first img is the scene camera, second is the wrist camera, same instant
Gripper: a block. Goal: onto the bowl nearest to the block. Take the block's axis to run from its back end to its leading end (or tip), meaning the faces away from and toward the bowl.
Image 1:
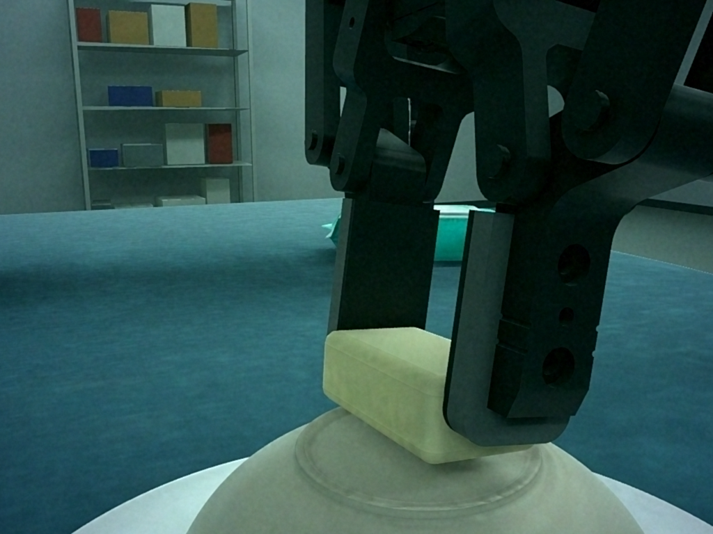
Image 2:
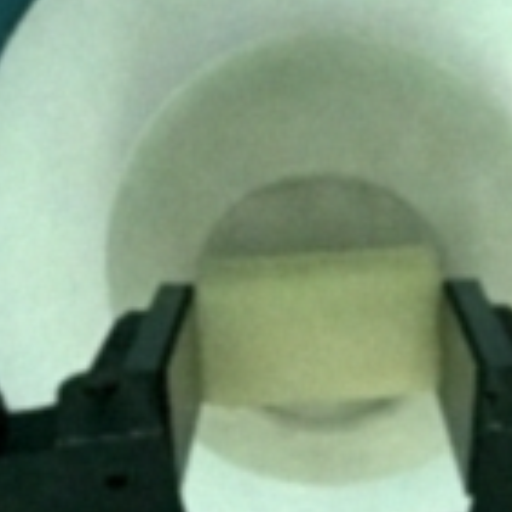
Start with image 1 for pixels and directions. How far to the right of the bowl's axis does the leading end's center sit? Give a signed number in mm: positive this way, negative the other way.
0

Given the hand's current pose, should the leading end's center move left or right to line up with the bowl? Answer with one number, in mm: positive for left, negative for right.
0

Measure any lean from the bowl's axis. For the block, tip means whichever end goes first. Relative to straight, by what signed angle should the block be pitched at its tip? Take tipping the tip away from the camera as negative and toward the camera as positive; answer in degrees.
-6°

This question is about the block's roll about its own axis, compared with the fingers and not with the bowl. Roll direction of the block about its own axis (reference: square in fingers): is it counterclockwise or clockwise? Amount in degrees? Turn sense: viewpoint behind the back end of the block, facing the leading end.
counterclockwise, 3°

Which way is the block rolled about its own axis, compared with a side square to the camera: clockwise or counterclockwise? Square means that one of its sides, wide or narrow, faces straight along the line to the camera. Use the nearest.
counterclockwise

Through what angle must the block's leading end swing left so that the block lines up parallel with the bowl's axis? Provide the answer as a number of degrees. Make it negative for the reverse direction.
-3

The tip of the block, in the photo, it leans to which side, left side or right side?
left
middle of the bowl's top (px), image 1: [417, 446]
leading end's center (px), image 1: [419, 422]
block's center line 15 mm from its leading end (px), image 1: [424, 349]
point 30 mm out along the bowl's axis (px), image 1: [419, 303]
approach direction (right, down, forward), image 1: [0.00, 0.98, 0.21]
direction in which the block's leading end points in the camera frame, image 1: [-0.06, 0.99, 0.11]
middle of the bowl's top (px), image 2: [321, 304]
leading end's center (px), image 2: [318, 312]
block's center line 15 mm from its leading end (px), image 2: [319, 341]
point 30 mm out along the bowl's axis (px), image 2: [311, 347]
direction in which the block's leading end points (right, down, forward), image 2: [0.02, -0.20, 0.98]
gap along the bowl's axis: 5 mm
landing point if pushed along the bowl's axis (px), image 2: [319, 306]
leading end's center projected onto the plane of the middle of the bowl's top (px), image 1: [419, 446]
